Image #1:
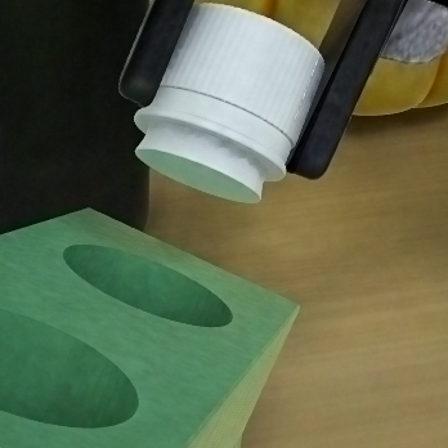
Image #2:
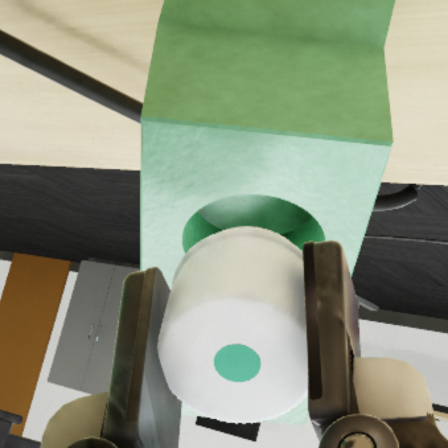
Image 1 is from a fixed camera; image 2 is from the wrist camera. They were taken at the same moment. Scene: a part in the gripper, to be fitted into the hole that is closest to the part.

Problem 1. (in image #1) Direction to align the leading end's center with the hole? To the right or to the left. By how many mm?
Left, 0.9 mm

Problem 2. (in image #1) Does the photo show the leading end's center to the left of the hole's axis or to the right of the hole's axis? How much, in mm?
Right, 0.9 mm

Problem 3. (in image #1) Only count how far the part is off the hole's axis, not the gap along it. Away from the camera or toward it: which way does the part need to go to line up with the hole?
toward

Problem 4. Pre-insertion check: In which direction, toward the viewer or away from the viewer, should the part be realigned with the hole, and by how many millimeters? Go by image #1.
Toward the viewer, 11.7 mm

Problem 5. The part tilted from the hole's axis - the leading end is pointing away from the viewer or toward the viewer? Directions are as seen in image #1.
Toward

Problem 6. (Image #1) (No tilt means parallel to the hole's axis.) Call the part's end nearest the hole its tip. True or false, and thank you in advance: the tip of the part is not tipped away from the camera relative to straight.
True
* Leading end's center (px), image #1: (196, 177)
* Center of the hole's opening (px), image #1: (148, 283)
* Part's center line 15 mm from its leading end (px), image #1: (226, 104)
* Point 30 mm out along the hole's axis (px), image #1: (209, 132)
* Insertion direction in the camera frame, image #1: [-0.35, 0.88, 0.31]
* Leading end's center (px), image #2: (249, 280)
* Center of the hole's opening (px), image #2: (253, 244)
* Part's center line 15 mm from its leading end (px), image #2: (243, 320)
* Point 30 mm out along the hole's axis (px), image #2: (248, 351)
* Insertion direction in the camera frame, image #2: [0.03, -0.77, 0.64]
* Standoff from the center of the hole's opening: 19.9 mm
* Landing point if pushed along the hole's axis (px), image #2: (252, 210)
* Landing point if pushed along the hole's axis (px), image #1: (158, 270)
